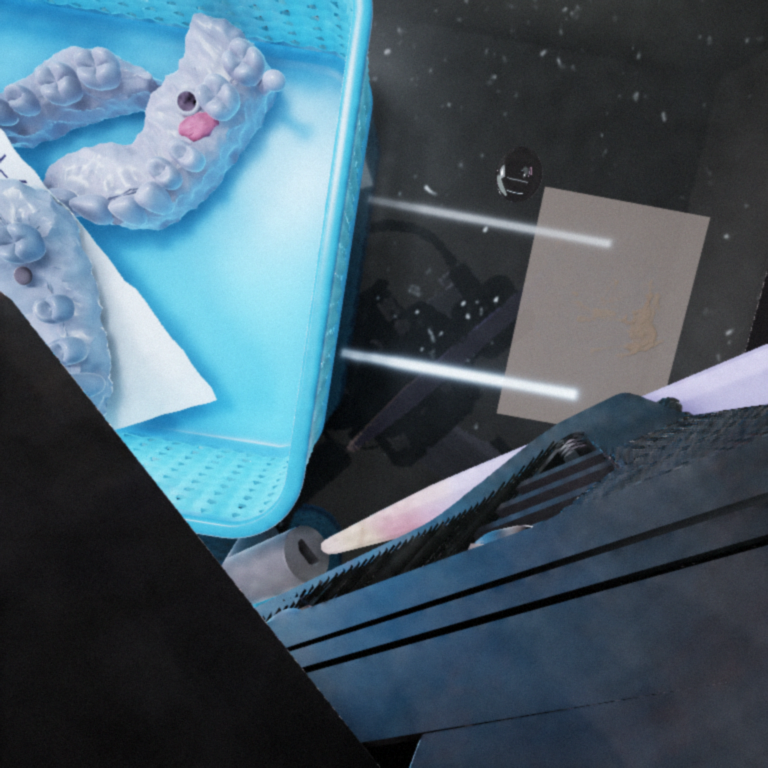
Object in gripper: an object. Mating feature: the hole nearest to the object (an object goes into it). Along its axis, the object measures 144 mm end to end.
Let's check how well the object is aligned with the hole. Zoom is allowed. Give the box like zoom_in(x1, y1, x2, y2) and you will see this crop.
zoom_in(260, 450, 410, 600)
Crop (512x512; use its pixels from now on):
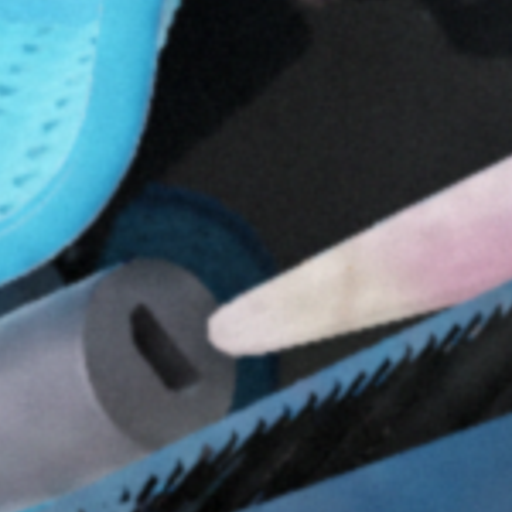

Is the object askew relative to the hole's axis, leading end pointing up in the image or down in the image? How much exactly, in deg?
Up, 1°

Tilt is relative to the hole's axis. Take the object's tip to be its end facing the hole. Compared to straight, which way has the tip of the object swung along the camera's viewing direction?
Away from the camera

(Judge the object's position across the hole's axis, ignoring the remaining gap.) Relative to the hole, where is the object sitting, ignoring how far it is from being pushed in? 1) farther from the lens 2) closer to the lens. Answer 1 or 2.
1

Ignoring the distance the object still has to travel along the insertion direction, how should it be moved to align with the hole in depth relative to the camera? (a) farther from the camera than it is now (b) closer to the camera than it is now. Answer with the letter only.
b
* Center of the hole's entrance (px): x=161, y=353
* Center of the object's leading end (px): x=215, y=340
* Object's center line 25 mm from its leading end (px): x=448, y=250
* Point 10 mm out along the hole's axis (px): x=250, y=318
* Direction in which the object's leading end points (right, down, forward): [-0.68, 0.41, 0.61]
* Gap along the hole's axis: 3 mm
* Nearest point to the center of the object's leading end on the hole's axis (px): x=184, y=344
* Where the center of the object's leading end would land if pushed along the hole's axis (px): x=192, y=349
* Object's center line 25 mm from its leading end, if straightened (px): x=454, y=244
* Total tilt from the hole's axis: 2°
